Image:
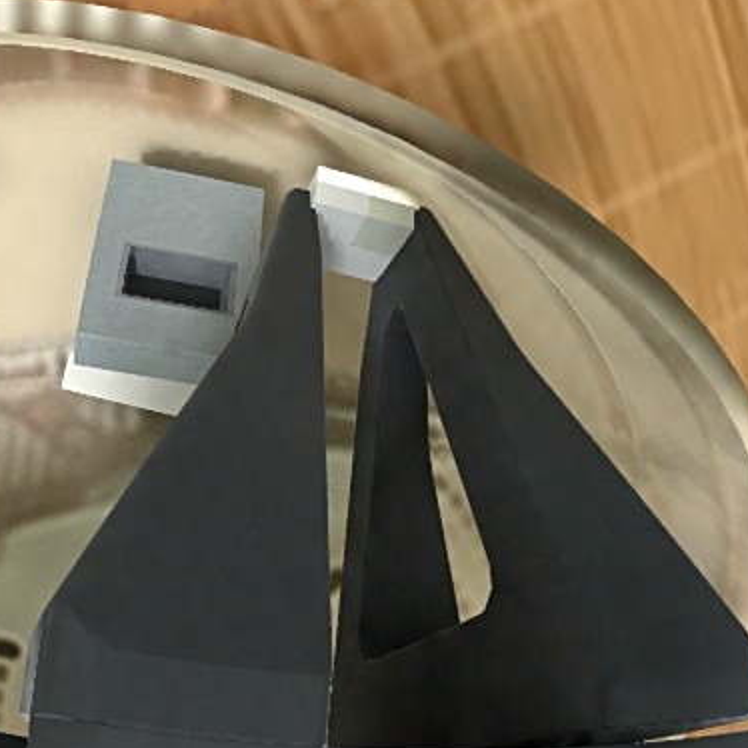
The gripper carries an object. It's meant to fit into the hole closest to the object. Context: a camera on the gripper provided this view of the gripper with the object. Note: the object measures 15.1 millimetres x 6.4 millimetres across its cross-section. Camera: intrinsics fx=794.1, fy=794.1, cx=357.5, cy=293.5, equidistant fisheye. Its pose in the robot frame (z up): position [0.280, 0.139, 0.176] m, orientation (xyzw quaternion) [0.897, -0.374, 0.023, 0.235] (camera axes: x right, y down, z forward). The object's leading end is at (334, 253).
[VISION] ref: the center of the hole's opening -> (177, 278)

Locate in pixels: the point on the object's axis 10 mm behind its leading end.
(356, 218)

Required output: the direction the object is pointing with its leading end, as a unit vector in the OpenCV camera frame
[-0.33, 0.46, 0.82]

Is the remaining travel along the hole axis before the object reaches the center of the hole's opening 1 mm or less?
no

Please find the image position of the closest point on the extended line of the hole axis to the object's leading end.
(206, 190)

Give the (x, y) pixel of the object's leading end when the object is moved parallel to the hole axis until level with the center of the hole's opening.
(287, 332)

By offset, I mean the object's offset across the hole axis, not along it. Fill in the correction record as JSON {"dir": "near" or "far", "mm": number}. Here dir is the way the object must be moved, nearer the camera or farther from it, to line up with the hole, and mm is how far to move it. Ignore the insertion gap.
{"dir": "far", "mm": 0.8}

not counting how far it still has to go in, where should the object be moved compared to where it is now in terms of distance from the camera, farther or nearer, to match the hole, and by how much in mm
farther, 0.8 mm

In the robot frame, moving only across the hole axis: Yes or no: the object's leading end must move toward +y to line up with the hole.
yes

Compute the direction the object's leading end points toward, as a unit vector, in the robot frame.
[-0.66, -0.42, -0.61]

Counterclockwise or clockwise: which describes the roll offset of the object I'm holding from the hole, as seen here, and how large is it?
Clockwise, 4°.

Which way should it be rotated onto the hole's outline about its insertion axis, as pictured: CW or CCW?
CCW

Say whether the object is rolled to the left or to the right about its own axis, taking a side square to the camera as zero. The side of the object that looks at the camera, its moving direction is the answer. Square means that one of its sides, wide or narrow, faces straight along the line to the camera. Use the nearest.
right

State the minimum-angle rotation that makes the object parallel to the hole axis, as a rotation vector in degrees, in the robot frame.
[-1, 2, -1]

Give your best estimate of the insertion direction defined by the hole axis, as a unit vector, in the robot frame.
[-0.69, -0.42, -0.58]

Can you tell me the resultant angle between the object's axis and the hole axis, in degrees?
3
